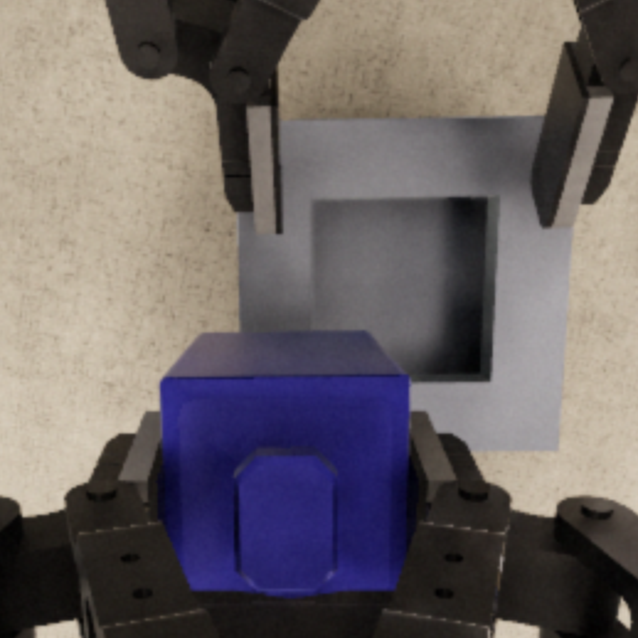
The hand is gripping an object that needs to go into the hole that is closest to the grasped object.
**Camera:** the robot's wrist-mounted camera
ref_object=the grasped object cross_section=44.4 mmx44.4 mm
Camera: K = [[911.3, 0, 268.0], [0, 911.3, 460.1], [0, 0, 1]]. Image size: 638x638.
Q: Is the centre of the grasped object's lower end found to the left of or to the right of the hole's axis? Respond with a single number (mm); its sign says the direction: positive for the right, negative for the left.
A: -31
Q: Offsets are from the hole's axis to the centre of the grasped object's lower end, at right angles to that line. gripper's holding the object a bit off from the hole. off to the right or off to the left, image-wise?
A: to the left
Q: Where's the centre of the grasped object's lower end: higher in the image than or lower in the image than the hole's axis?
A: lower
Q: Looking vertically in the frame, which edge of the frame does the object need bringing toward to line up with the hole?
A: The top edge
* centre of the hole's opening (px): [403, 292]
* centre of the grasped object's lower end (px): [284, 415]
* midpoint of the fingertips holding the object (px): [284, 462]
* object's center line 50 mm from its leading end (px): [285, 460]
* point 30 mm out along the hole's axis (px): [417, 300]
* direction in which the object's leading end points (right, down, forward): [0.01, -0.24, 0.97]
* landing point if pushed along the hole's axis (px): [285, 406]
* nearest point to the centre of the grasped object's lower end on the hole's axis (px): [409, 295]
